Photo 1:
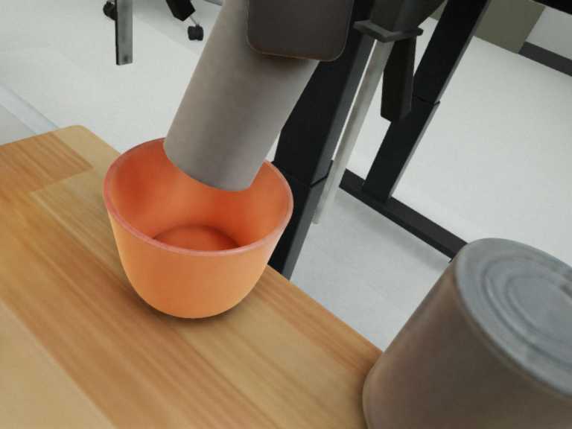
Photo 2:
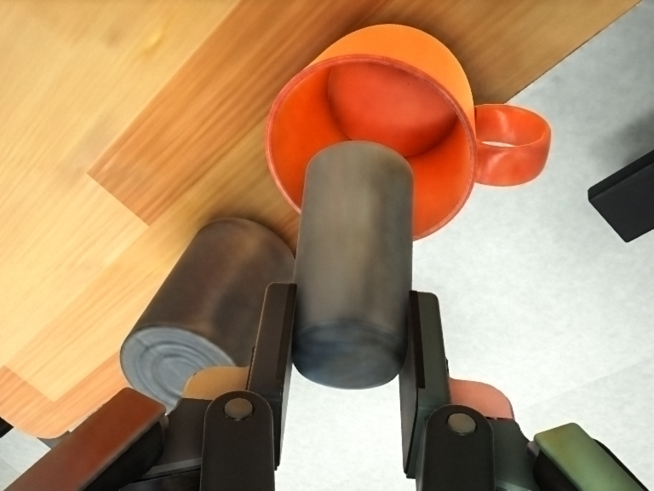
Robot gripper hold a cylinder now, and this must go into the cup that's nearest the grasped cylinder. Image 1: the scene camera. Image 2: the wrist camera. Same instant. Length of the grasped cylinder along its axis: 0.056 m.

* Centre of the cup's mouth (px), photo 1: (203, 185)
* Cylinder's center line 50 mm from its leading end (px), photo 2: (348, 346)
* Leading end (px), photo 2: (359, 176)
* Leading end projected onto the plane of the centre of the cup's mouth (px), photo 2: (366, 160)
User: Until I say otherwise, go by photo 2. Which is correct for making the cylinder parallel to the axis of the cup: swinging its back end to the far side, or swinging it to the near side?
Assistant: Near side
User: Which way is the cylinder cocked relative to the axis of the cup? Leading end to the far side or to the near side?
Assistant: Near side
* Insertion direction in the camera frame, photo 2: [0.24, -0.58, 0.78]
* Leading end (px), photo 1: (208, 163)
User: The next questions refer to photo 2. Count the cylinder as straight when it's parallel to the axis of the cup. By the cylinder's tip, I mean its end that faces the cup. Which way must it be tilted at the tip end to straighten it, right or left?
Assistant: right
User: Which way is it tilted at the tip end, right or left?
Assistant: left
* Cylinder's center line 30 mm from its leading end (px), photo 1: (253, 72)
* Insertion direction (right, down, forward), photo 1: [-0.22, 0.73, 0.65]
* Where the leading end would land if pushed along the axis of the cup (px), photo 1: (205, 186)
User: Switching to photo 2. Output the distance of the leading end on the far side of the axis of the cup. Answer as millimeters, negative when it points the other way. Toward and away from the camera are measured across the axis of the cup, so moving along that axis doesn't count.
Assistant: 1
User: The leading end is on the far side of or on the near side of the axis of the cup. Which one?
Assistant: Far side
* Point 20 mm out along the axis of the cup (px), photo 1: (210, 130)
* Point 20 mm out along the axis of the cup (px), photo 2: (351, 198)
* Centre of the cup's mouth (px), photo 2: (367, 158)
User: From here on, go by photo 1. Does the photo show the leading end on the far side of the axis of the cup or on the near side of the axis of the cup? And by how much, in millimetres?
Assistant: 0 mm
